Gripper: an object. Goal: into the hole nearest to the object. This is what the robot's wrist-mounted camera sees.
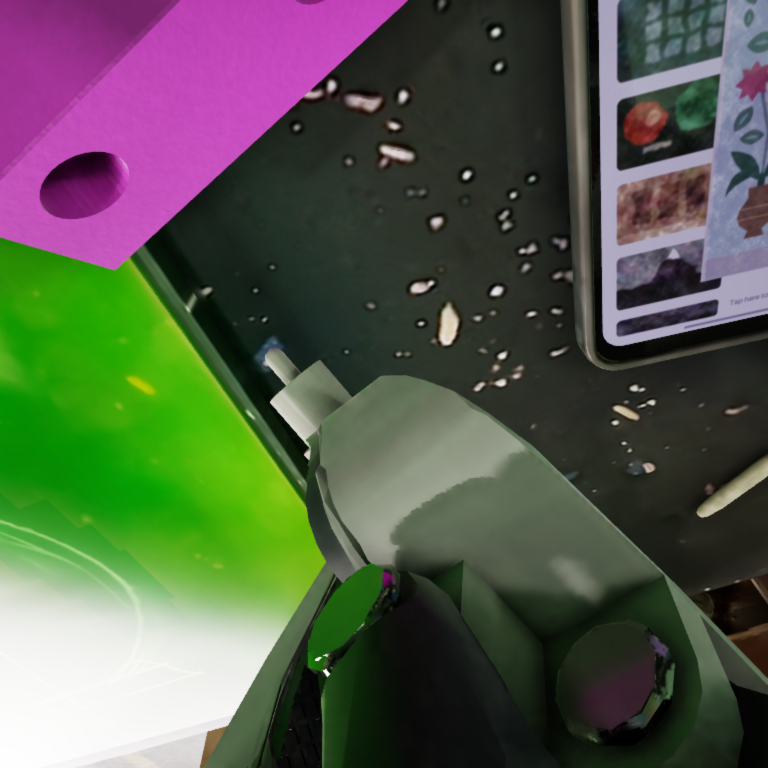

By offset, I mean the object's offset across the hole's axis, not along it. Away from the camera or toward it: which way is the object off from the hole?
away
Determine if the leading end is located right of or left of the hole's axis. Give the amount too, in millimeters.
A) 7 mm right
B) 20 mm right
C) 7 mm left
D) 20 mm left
A
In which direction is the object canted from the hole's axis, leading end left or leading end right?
Left
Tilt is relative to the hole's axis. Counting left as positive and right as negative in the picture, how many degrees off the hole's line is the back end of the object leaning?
-5°
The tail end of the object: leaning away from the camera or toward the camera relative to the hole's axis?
Away
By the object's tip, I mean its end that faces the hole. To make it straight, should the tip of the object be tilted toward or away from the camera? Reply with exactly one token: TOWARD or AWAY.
AWAY
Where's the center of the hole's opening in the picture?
(86, 187)
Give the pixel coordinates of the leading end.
(268, 350)
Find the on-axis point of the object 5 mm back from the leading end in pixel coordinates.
(290, 375)
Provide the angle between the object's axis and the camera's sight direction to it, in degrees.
82 degrees
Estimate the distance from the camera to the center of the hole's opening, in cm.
9.7 cm
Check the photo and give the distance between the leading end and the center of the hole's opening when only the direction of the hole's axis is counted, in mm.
35 mm
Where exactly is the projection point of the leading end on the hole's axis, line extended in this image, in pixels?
(221, 372)
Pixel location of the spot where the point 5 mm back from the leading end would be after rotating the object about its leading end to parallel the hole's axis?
(288, 376)
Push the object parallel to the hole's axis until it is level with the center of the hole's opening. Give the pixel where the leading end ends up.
(140, 177)
